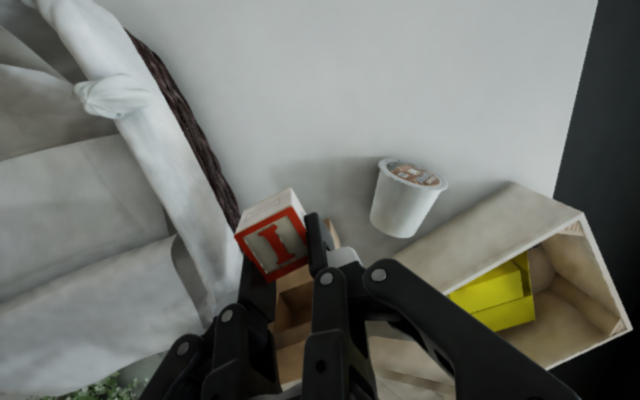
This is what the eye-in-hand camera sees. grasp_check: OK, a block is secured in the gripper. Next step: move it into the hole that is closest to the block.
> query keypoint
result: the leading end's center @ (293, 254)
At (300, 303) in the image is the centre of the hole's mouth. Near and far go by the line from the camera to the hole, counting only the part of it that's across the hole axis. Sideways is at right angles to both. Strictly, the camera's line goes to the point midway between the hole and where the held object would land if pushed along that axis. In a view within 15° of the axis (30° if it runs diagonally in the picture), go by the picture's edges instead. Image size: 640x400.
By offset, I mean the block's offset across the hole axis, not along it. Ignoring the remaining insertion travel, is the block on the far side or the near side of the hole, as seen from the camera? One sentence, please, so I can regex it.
It is on the far side.
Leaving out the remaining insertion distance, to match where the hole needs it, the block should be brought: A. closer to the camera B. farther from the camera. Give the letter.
A
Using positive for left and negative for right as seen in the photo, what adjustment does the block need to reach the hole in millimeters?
+9.0 mm
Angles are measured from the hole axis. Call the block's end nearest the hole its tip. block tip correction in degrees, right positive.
-3
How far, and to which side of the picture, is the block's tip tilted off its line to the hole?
3° to the right
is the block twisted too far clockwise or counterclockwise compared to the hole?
counterclockwise
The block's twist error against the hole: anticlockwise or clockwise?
The twist error is anticlockwise.
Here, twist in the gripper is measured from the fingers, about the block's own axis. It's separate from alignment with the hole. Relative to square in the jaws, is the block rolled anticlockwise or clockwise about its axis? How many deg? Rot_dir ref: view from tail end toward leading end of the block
7° anticlockwise
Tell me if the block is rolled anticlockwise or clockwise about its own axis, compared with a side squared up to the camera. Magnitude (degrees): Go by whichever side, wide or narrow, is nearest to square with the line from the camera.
14° clockwise
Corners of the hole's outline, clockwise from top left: (279, 293), (324, 276), (327, 315), (271, 334)
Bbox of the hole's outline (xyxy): [271, 276, 327, 334]
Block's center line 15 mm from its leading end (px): (279, 231)
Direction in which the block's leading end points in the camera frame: [0.44, 0.83, 0.34]
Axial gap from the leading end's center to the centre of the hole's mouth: 26.9 mm
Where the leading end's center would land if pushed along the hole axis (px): (313, 292)
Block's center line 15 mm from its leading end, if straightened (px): (280, 231)
